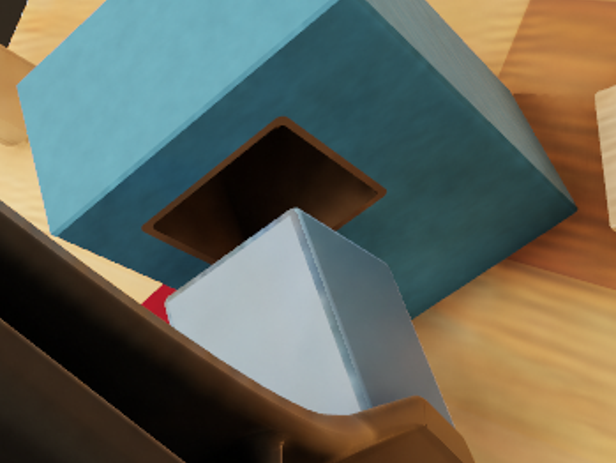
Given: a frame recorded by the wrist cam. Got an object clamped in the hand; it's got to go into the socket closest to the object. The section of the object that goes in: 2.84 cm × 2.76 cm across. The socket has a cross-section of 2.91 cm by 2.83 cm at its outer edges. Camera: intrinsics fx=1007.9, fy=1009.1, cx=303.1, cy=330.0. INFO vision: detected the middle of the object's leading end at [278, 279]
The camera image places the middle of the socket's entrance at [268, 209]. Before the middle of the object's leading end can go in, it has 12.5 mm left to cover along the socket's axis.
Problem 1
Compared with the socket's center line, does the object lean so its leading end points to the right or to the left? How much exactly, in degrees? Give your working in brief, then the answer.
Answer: Leading end at [278, 279]
20 mm back along its center line: [313, 383]
If it were straight, that would be at [315, 381]
The difference has a component of 2.8 px to the left
At about 6.5 px/mm, that's 2.8 / 6.5 = 0.4 mm
Its back end leans asin(0.4 / 20) = 1° that way, so its leading end points to the right
So: right, 1 degree
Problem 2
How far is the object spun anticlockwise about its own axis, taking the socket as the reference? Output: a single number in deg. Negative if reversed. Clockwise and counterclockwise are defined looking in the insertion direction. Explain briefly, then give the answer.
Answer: Across its leading end, its midline runs from [216, 321] to [344, 233]
Matched to the socket, that would run from [216, 321] to [344, 233]
So it's rolled about 0°
So: 0
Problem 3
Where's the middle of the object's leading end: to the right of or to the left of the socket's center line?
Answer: left
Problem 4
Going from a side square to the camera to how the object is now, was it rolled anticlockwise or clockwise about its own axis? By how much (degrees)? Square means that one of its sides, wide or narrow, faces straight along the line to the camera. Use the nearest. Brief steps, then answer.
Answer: Across its leading end, its midline runs from [216, 321] to [344, 233]
Square to the camera, that would run from [198, 306] to [358, 252]
So it's rolled about 28° anticlockwise
So: anticlockwise, 28 degrees
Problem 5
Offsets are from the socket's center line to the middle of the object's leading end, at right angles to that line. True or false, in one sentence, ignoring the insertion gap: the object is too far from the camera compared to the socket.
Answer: True, it is too far from the camera.
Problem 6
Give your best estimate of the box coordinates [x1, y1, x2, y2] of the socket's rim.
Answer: [149, 122, 379, 281]
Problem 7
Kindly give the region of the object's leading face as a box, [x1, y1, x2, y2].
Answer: [159, 201, 389, 343]
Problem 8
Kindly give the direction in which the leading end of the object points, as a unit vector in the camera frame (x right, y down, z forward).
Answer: [-0.28, -0.82, 0.49]
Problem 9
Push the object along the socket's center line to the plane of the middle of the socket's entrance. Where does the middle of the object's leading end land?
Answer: [257, 221]
